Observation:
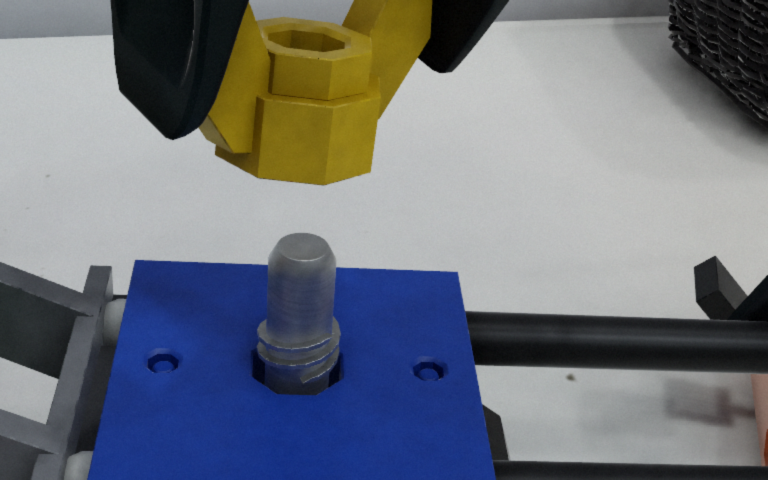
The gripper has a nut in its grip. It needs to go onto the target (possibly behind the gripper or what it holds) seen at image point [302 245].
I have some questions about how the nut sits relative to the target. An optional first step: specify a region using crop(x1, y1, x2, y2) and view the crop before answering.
crop(30, 0, 440, 410)
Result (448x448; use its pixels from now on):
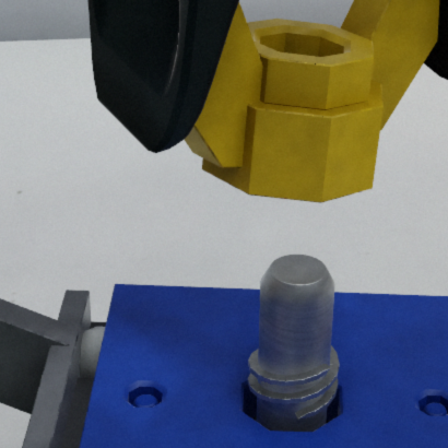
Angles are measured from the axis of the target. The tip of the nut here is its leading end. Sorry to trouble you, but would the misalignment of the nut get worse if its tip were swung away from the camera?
No
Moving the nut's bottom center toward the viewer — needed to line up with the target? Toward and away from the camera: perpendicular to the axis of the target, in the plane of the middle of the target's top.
yes
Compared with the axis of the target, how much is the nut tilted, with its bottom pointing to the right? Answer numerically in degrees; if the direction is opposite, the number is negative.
-3.4
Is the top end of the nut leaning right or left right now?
Right
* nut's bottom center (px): (288, 168)
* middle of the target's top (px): (298, 268)
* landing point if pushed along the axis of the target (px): (284, 264)
